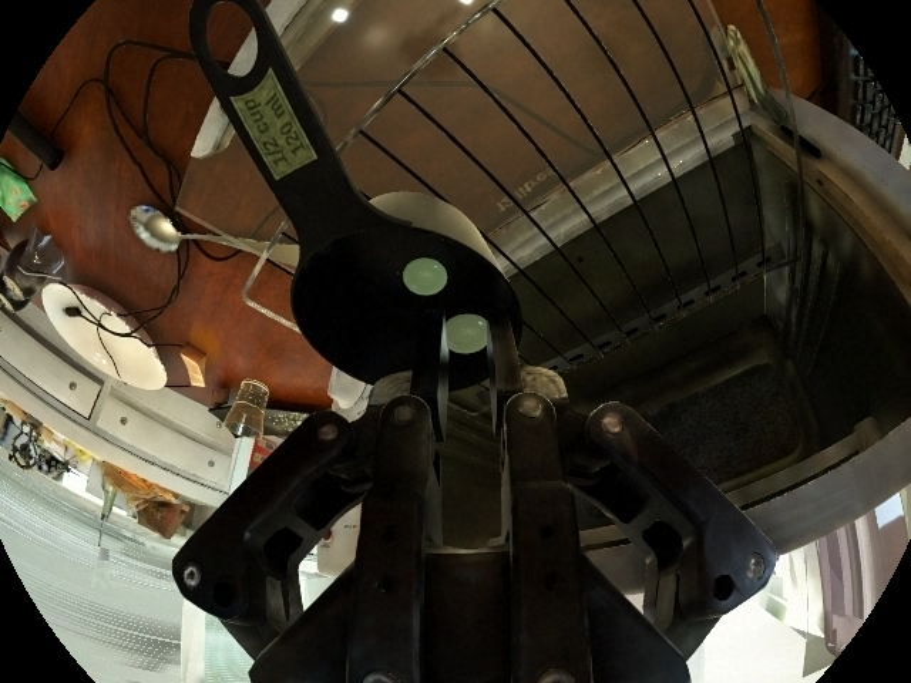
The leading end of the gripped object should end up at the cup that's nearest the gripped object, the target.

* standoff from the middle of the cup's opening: 0.2 cm

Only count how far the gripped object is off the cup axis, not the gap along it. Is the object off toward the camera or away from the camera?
toward the camera

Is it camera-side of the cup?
Yes.

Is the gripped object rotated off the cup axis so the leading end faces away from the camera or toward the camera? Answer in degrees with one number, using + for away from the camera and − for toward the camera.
+1
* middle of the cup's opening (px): (408, 333)
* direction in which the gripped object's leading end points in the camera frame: [0.00, -0.79, 0.62]
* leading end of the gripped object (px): (466, 326)
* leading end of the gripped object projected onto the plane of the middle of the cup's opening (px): (466, 322)
